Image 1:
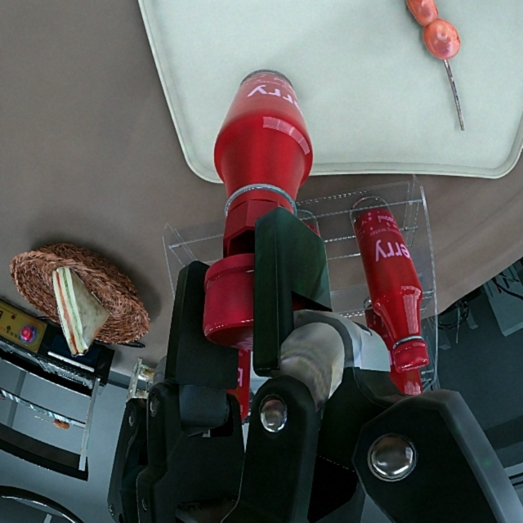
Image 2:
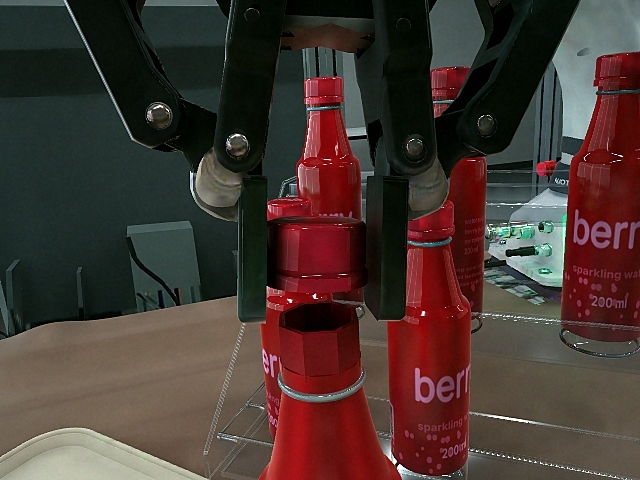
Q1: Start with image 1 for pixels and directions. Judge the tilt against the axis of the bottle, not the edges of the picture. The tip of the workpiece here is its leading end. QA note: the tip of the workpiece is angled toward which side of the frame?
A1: Left

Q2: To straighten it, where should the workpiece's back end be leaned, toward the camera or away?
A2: It should be leaned toward the camera.
